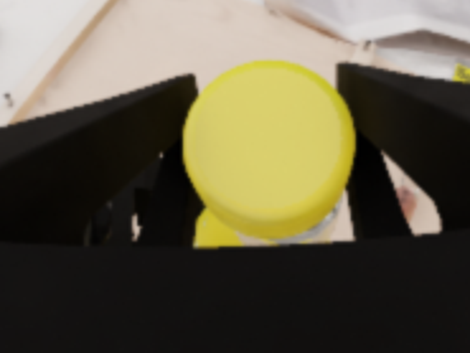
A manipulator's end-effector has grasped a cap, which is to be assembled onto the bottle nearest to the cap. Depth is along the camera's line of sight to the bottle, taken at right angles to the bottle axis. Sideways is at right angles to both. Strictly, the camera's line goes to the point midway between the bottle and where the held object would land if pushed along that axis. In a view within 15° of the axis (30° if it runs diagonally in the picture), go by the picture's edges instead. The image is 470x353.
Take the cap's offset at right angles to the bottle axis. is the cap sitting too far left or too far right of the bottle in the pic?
too far left
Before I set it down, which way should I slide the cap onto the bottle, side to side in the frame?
Right
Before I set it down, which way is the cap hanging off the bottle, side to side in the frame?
Left
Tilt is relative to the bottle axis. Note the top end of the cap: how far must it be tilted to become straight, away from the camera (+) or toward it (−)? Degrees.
10°
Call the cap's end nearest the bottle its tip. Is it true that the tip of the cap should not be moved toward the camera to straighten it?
No
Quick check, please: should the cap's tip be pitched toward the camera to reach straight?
Yes
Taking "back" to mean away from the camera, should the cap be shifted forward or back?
back
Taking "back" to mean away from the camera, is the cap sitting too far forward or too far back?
too far forward
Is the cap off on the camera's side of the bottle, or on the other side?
the camera's side
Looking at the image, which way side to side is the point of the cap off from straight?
Right
